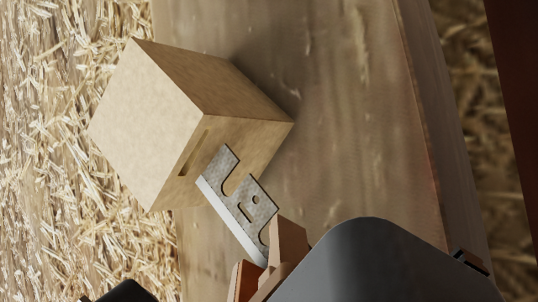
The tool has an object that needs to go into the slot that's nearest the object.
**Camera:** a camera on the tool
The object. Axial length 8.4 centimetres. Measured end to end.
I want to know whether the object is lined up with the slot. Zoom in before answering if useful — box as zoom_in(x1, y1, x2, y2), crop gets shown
zoom_in(140, 90, 320, 270)
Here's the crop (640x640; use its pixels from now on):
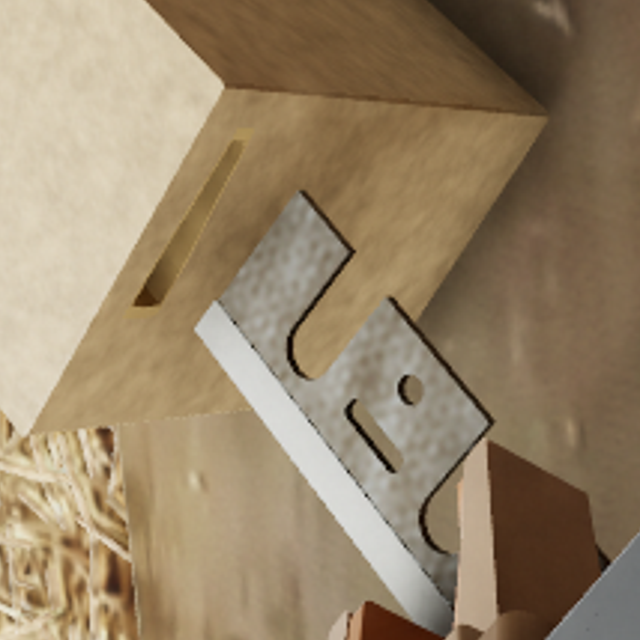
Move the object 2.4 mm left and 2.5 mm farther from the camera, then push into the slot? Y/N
No. That move goes the wrong way. Tilt the object's rear end 3 deg right and 4 deg closer to the camera, pivoting on its leading end. Move the object 2.4 mm left and 2.5 mm closer to the camera. Then push it straight in.
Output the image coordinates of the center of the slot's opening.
(192, 225)
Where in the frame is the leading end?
(250, 261)
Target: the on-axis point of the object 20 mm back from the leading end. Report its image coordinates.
(341, 378)
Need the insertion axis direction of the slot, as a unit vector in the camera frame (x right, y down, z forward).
[-0.62, -0.63, 0.47]
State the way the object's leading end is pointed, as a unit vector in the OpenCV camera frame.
[-0.60, -0.69, 0.41]
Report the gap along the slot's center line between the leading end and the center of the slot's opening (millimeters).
8.0
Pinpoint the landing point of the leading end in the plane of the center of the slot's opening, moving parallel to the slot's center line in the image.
(214, 221)
